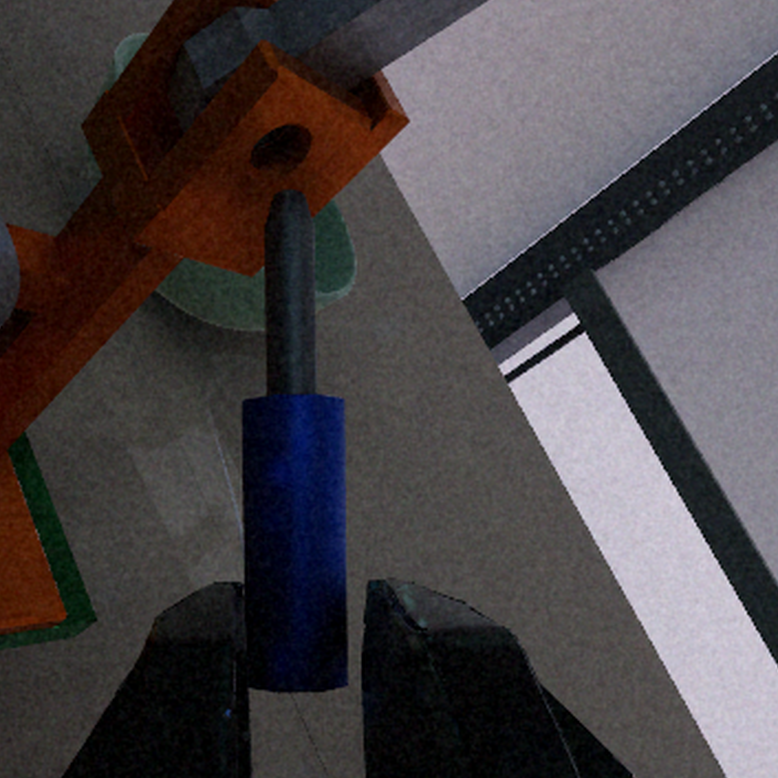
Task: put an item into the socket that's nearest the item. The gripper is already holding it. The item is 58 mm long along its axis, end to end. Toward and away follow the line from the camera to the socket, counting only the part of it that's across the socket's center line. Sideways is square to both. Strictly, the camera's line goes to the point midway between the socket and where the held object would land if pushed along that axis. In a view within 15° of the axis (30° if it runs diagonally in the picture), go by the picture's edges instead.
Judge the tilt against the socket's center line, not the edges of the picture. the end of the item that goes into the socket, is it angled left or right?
right
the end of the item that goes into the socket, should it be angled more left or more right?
left
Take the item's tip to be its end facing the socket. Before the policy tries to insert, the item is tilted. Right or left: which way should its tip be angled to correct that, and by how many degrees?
Left, 25 degrees
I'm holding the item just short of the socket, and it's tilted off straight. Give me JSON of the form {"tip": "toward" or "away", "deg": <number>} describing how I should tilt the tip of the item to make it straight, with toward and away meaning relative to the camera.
{"tip": "away", "deg": 9}
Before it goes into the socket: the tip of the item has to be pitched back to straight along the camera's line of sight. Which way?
Away from the lens
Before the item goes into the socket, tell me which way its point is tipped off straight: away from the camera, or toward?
Toward
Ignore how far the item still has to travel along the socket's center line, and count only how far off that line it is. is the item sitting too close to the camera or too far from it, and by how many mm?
too far from the camera, 3.6 mm
